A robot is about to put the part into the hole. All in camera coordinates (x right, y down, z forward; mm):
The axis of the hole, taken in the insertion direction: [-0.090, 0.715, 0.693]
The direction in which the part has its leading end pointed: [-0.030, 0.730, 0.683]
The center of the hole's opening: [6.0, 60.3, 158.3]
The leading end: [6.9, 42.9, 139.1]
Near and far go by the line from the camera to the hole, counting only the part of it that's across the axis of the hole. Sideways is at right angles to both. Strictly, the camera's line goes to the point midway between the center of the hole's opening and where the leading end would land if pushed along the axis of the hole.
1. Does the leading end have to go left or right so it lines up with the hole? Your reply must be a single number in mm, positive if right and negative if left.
1
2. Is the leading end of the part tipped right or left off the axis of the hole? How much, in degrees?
4 deg right
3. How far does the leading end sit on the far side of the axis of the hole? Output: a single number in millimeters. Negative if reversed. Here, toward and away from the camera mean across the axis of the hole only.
-2
